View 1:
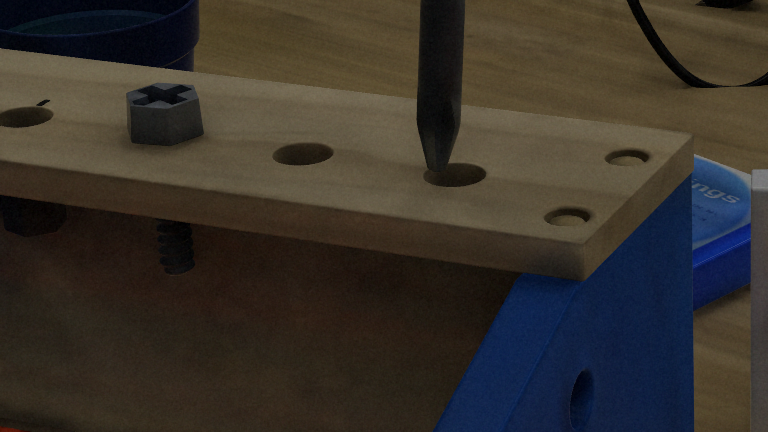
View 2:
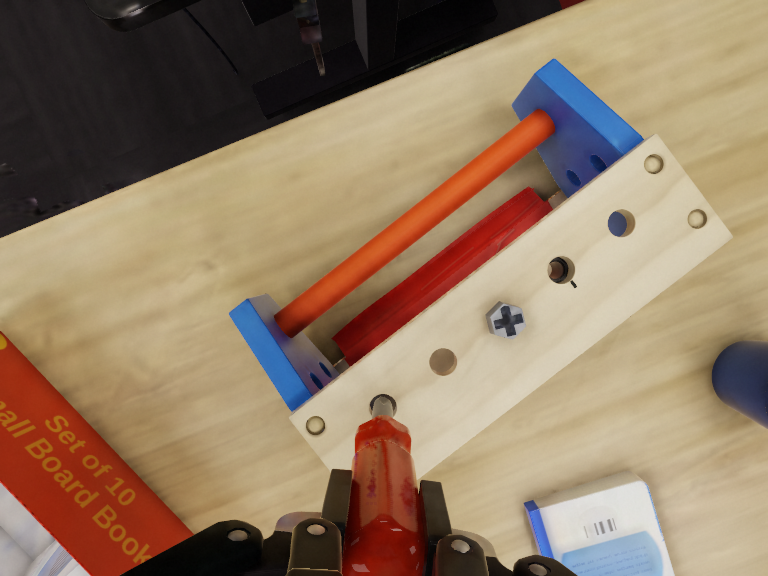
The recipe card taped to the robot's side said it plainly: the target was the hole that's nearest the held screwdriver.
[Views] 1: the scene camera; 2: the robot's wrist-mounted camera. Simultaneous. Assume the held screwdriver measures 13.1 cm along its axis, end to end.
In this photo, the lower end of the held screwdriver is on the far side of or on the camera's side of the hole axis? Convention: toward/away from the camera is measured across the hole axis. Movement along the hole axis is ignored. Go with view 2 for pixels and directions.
camera's side
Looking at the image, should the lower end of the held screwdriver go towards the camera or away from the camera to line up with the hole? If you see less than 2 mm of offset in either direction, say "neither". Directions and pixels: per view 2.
away
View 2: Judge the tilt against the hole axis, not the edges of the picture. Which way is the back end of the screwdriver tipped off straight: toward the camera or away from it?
The back end is tipped away from the camera.
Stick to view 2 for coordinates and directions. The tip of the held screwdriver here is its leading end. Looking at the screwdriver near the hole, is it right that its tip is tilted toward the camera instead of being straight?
Yes
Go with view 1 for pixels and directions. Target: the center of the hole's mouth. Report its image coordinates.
(454, 174)
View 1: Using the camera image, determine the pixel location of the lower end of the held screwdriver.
(436, 169)
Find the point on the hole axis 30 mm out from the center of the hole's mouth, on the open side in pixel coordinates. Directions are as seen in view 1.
(449, 54)
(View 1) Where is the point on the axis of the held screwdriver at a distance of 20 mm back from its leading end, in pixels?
(439, 88)
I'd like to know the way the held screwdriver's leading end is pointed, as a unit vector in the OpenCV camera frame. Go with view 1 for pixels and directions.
[-0.03, 0.93, 0.36]
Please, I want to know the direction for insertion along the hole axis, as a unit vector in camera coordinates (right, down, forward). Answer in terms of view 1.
[0.05, 0.92, 0.39]
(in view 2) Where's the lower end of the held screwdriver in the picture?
(382, 399)
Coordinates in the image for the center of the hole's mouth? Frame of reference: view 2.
(383, 407)
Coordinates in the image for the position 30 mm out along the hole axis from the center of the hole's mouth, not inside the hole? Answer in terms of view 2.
(383, 425)
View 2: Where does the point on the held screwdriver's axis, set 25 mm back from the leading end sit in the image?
(382, 417)
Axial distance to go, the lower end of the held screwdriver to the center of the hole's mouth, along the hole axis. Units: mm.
2.4 mm
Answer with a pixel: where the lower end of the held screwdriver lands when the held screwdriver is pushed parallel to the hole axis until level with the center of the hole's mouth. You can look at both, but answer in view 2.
(382, 398)
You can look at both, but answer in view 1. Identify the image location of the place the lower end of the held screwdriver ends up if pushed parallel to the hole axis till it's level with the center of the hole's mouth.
(437, 179)
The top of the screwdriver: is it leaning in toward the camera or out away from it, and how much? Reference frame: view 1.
Out away from the camera, 2 degrees
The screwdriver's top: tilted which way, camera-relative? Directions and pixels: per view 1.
Away from the camera.
